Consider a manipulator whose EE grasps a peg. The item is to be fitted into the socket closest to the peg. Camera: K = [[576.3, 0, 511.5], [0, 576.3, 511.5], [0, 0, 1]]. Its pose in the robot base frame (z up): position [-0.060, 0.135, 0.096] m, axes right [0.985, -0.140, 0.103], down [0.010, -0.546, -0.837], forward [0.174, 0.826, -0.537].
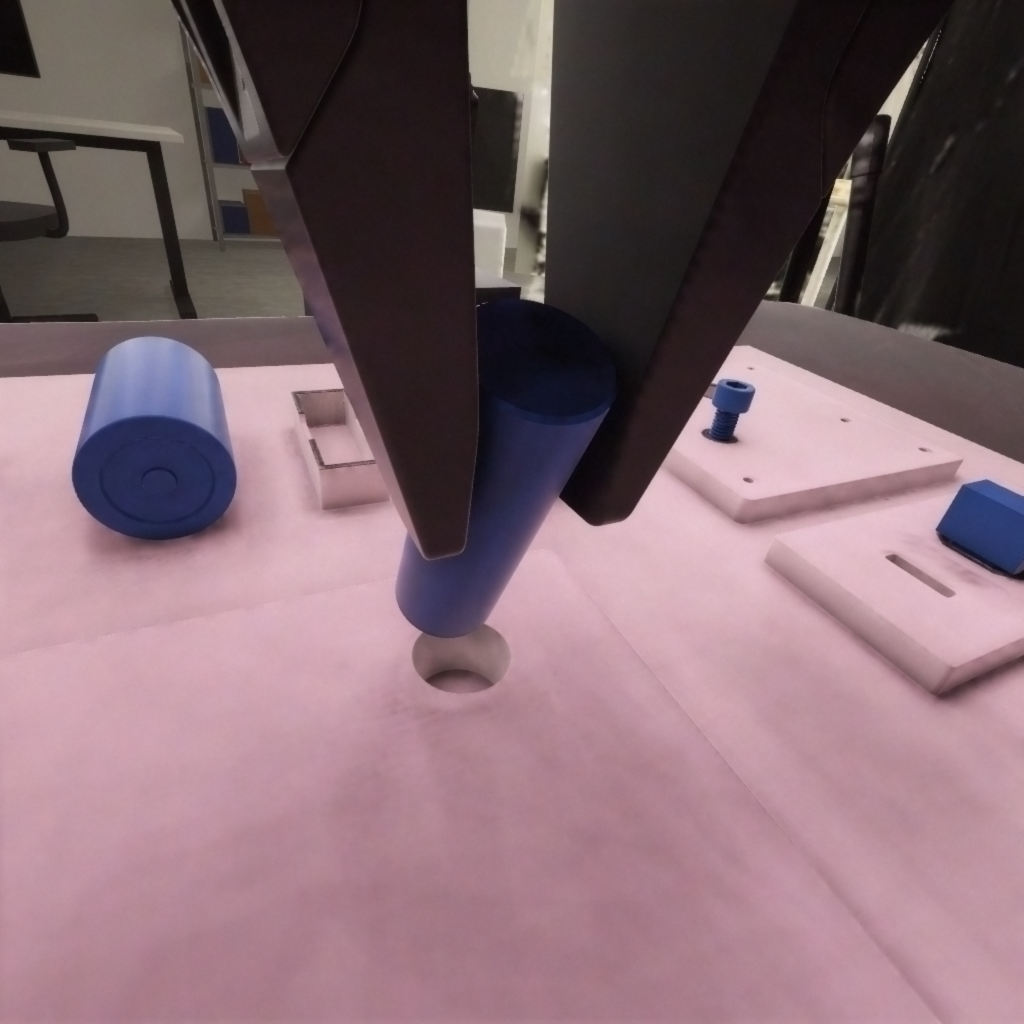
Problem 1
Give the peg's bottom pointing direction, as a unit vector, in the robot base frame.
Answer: [-0.11, 0.40, -0.91]
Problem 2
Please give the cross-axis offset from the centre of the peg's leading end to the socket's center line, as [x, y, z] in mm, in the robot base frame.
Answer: [3.5, 0.8, 0.0]
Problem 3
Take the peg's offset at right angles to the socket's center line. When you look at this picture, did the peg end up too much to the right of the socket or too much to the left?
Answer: left
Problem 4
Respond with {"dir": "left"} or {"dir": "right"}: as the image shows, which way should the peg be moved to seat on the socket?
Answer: {"dir": "right"}
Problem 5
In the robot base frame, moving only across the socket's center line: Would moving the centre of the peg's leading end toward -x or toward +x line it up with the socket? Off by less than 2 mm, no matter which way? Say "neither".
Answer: +x
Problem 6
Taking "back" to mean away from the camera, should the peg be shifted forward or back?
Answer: back
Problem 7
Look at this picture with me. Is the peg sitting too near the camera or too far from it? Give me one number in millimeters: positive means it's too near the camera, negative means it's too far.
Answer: +1.2 mm
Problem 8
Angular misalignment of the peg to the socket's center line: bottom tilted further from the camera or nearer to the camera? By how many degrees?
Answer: Further, 23.3°
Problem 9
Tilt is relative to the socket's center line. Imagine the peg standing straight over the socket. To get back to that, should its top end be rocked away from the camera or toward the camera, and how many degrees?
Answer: Away from the camera, 23.3 degrees.
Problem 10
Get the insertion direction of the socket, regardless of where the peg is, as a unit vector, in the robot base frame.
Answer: [0.00, 0.00, -1.00]
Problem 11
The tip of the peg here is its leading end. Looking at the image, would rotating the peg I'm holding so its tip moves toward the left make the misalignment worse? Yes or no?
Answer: Yes
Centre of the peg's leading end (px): [445, 591]
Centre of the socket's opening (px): [462, 653]
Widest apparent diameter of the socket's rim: 98 px
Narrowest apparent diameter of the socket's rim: 73 px
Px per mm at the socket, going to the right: 5.7
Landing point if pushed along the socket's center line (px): [442, 657]
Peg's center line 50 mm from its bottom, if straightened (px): [464, 254]
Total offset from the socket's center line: 3.6 mm
